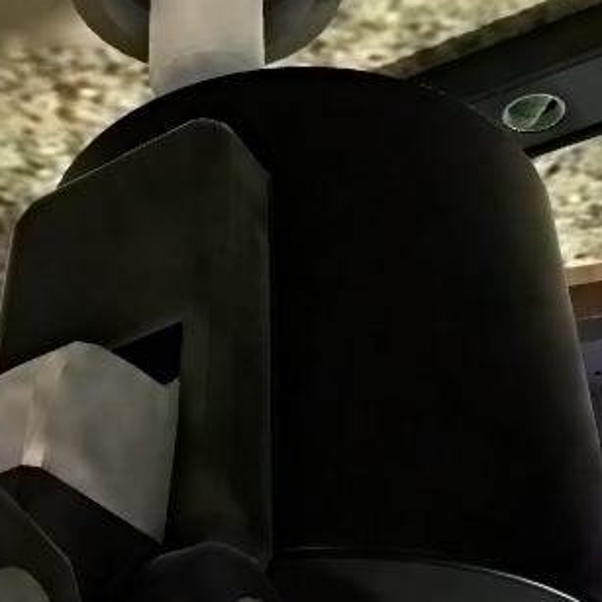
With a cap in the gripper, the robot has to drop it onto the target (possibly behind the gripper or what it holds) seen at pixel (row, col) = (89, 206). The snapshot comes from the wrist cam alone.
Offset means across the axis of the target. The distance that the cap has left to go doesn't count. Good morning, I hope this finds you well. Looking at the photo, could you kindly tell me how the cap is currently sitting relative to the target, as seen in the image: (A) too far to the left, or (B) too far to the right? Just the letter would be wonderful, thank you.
B
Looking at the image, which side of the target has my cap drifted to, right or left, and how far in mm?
Right, 9.2 mm
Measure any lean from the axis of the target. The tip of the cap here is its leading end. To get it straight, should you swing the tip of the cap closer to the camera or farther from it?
closer
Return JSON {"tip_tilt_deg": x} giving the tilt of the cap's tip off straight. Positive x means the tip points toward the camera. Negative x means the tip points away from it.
{"tip_tilt_deg": -10.4}
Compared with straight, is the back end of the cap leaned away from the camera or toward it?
Toward the camera
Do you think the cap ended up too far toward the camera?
No
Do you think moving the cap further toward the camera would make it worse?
No
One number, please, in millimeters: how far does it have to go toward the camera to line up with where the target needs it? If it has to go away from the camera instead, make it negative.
+6.7 mm
